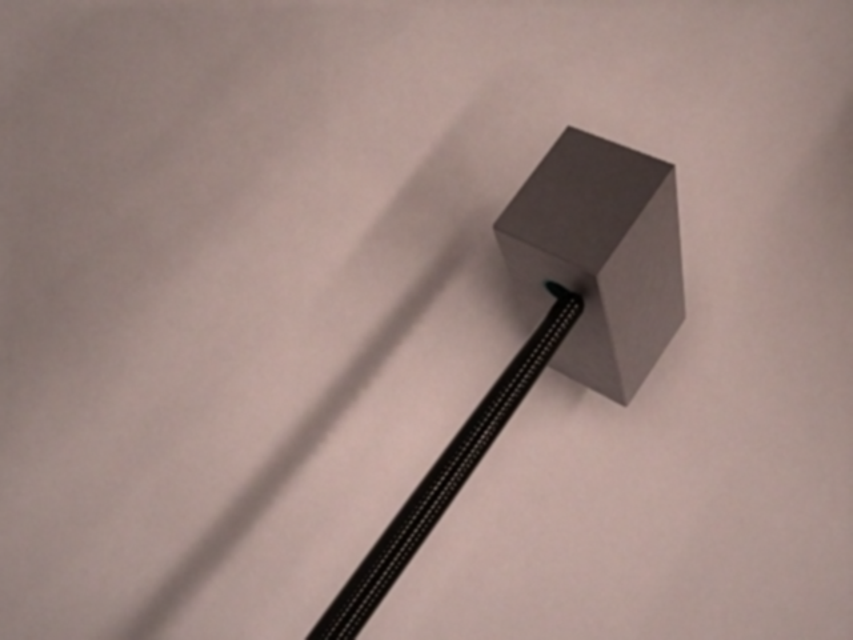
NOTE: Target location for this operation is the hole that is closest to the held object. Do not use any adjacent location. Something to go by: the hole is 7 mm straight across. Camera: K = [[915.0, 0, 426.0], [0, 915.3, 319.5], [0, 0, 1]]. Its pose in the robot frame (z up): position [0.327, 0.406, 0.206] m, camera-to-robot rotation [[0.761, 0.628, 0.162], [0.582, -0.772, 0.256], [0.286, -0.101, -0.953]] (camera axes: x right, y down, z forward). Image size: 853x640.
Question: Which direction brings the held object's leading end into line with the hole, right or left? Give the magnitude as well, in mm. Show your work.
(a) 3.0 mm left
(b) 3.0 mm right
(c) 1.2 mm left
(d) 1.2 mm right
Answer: Leading end at (577, 295), hole at (560, 292)
Gap along the axis ≈ 0.1 mm
Pushed straight in, it lands at (578, 295)
Its miss has a component of 15.7 px right
Scale that way ≈ 5.19 px/mm
Offset = 15.7 / 5.19 = 3.0 mm
Final answer: a
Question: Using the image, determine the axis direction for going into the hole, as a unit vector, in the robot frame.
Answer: [0.00, 1.00, 0.00]
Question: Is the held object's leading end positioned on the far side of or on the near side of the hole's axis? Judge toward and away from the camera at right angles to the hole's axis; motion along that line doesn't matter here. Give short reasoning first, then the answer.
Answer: Leading end at (577, 295), hole at (560, 292)
Gap along the axis ≈ 0.1 mm
Pushed straight in, it lands at (578, 295)
Its miss has a component of 7.9 px to the near side
Scale that way ≈ 1.89 px/mm
Offset = 7.9 / 1.89 = 4.2 mm
Final answer: near side
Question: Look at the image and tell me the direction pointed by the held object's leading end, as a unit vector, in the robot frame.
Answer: [0.03, 1.00, -0.07]
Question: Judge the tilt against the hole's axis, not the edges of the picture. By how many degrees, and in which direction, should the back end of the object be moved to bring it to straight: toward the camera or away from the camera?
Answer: 4°, away from the camera
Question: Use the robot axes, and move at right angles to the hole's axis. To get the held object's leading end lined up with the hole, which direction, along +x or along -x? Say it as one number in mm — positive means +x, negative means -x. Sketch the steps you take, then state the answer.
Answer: Move right ≈ -3.0 mm, along [0.96, 0.00, 0.28]
Move to the far side ≈ 4.2 mm, along [0.28, 0.00, -0.96]
x: -3.0 × 0.96 + 4.2 × 0.28 = -1.7 mm
Final answer: -1.7
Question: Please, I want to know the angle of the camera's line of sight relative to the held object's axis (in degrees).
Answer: 64 deg
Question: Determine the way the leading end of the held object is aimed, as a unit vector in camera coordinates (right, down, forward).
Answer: [0.58, -0.74, 0.33]
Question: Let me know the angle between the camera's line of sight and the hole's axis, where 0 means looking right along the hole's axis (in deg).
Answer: 69 deg
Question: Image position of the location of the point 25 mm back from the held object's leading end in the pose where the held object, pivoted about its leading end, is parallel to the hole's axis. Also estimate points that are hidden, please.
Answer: (504, 399)
